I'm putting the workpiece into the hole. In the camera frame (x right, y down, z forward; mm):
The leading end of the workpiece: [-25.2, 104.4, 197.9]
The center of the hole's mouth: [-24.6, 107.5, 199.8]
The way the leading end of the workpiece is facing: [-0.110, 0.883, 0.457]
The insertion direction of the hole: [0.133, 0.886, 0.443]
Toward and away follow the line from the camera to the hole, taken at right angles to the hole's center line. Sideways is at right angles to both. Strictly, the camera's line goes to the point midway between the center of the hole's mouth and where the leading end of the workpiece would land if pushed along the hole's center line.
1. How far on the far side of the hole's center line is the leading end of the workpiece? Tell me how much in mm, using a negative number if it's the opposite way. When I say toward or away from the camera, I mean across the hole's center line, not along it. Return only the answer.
-0.3

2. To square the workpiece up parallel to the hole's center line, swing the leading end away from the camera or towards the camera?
towards

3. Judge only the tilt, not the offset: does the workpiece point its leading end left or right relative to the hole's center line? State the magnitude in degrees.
left, 13°

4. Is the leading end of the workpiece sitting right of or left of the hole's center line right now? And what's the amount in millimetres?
left, 0.2 mm
